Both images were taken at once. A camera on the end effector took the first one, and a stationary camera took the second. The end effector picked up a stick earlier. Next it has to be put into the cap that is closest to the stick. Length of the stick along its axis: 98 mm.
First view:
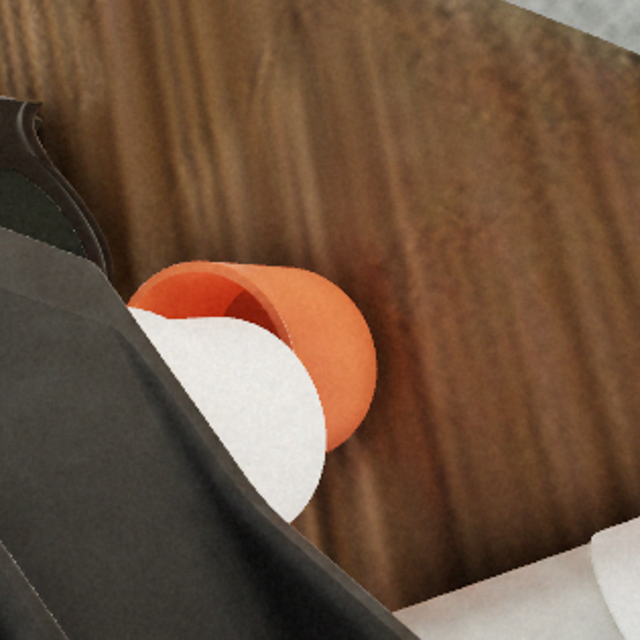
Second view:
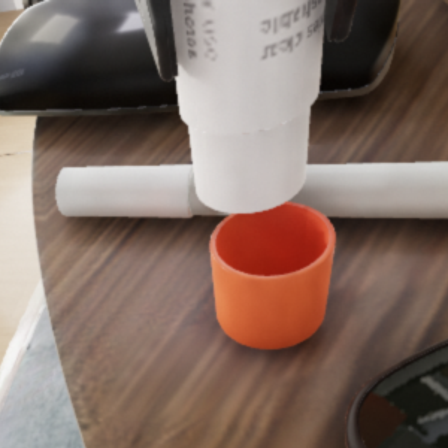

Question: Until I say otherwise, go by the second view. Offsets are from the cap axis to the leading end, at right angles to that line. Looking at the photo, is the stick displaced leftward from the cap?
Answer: Yes
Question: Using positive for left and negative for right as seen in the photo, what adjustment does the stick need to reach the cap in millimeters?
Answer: -5 mm
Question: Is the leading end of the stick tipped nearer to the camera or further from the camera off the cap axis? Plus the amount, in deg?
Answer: nearer, 1 degree
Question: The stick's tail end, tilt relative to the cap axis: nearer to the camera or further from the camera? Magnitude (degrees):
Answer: further, 1 degree
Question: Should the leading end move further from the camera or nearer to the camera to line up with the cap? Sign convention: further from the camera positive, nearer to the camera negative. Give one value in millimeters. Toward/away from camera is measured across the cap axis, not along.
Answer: -9
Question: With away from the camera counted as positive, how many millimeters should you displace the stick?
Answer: -9 mm
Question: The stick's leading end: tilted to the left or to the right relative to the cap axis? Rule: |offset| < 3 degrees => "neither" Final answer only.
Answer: neither
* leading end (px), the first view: [224, 426]
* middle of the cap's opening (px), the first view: [197, 370]
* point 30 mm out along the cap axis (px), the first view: [36, 387]
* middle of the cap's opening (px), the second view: [270, 238]
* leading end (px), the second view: [249, 180]
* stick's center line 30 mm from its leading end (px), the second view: [245, 42]
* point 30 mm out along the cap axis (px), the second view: [272, 114]
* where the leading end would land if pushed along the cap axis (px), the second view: [249, 213]
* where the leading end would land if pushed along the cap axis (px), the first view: [264, 418]
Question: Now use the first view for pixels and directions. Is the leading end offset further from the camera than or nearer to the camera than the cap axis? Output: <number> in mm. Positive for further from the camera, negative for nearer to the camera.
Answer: -8
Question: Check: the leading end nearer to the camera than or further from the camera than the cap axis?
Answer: nearer
